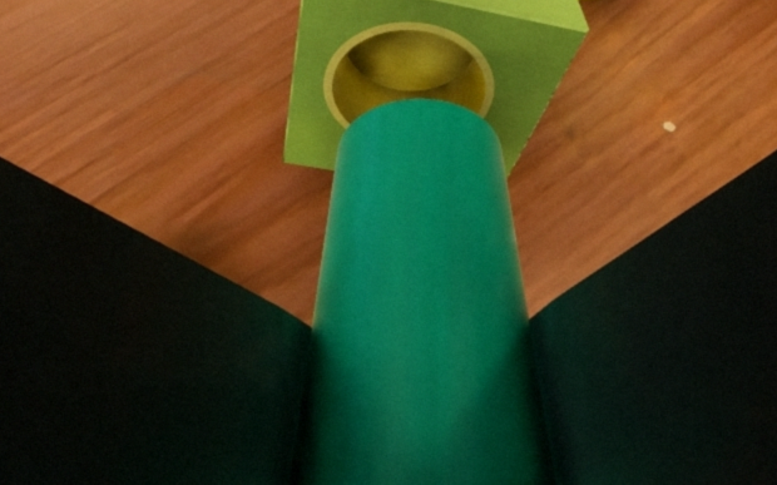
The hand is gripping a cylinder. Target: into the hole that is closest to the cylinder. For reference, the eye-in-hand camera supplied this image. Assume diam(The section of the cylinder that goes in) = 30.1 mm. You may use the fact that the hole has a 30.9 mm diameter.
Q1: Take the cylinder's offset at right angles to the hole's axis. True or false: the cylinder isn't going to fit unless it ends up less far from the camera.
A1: True
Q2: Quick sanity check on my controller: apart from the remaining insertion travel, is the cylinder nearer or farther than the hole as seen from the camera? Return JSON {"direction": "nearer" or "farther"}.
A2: {"direction": "farther"}
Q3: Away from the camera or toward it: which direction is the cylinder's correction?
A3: Toward the camera.
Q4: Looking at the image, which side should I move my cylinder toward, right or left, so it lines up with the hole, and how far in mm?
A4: Left, 2.3 mm
